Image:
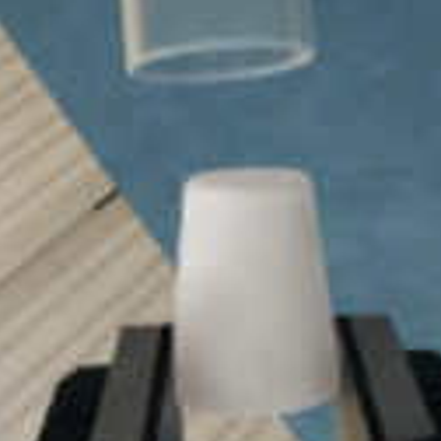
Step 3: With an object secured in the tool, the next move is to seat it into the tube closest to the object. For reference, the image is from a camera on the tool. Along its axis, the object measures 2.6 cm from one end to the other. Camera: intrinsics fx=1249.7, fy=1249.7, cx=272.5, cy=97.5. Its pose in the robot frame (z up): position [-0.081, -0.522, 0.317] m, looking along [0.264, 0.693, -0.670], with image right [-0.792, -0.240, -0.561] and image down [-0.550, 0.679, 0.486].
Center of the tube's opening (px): (221, 66)
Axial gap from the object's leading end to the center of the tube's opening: 11.4 mm
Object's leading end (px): (248, 176)

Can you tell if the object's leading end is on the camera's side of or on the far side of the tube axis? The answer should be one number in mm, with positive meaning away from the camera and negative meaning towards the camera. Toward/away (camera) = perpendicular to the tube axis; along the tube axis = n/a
12.3
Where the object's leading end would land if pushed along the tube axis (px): (239, 82)

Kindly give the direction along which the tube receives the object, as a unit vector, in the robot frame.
[0.65, -0.55, -0.53]

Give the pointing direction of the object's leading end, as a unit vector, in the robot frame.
[0.55, -0.73, -0.41]
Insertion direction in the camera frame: [-0.09, -0.98, 0.15]

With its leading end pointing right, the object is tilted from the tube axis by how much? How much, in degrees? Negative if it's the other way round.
3.0

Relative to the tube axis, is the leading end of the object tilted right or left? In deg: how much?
Right, 3.0 degrees
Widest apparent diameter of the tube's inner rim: 168 px
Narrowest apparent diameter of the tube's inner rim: 29 px
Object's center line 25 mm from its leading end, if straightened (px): (267, 389)
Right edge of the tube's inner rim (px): (305, 58)
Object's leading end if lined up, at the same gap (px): (230, 168)

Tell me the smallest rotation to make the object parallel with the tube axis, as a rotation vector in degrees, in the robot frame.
[9, 1, 10]

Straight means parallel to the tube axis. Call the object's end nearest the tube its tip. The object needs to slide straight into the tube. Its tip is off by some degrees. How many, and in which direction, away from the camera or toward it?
13.3 degrees, toward the camera.

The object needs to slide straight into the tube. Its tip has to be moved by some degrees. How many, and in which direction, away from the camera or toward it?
13.3 degrees, away from the camera.
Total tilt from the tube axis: 13.6 degrees
